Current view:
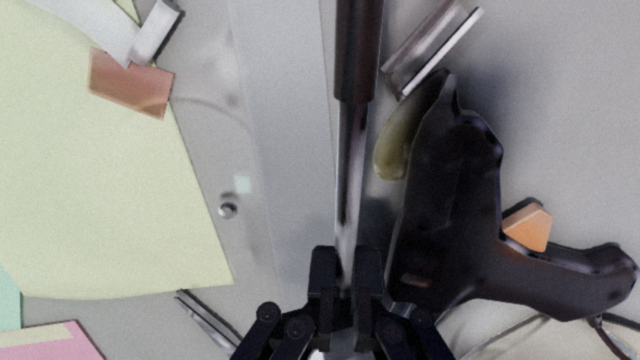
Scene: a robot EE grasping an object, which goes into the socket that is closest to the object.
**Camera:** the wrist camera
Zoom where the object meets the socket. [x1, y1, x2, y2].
[270, 230, 380, 340]
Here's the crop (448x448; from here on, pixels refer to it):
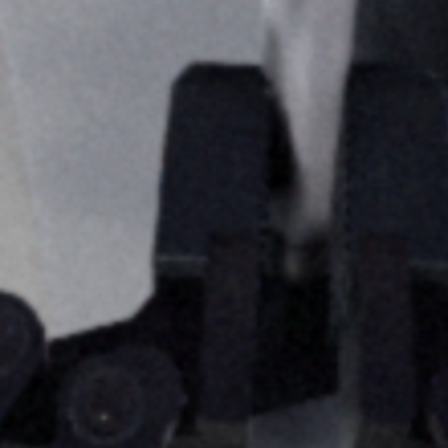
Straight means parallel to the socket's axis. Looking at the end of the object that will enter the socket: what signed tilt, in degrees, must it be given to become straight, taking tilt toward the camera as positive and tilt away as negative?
-8°
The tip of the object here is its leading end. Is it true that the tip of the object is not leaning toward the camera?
No
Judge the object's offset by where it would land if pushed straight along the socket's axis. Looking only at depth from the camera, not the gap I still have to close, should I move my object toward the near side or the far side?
Toward the near side.
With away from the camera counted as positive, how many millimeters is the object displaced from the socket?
3.1 mm
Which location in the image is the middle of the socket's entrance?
(308, 315)
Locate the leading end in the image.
(294, 257)
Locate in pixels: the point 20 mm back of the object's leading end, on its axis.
(301, 130)
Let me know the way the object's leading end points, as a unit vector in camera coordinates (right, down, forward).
[0.01, 0.78, 0.63]
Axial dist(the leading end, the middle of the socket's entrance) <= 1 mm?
no
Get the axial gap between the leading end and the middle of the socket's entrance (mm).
6.3
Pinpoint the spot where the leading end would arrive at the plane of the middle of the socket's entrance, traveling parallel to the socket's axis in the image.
(293, 285)
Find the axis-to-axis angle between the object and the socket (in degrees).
8
